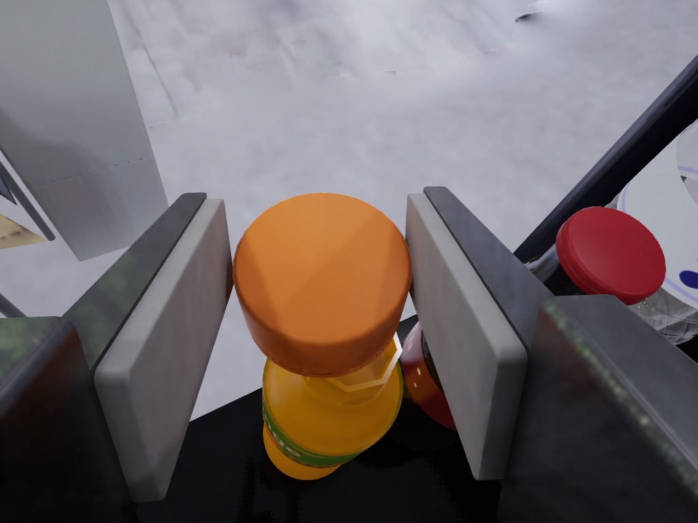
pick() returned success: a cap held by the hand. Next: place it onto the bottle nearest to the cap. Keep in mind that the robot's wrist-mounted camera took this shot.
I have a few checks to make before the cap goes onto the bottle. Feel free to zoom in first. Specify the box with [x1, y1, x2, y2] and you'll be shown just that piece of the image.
[110, 153, 480, 523]
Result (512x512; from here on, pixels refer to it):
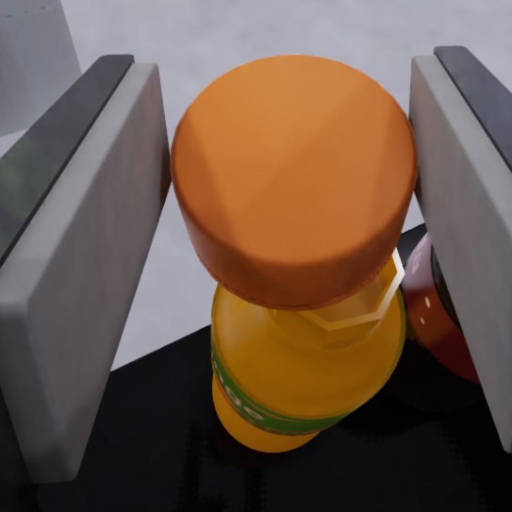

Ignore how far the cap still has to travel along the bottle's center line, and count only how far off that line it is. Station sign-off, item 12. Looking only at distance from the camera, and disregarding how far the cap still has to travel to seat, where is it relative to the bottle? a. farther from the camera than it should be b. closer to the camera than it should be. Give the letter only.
b

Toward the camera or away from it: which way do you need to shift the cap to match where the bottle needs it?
Away

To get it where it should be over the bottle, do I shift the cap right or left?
right

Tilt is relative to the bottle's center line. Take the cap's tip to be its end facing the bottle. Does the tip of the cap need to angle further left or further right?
Further left

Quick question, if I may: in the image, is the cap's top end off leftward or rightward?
It is off 7° leftward.

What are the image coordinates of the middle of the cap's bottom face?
(295, 206)

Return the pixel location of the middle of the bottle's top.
(337, 261)

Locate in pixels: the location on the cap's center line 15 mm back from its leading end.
(295, 157)

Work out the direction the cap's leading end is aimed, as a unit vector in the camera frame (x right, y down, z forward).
[-0.04, 0.51, 0.86]

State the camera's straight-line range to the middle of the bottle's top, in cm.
12.7 cm

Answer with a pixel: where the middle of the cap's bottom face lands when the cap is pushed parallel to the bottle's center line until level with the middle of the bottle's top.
(278, 268)

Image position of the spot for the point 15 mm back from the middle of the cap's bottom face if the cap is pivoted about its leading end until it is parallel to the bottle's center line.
(308, 160)
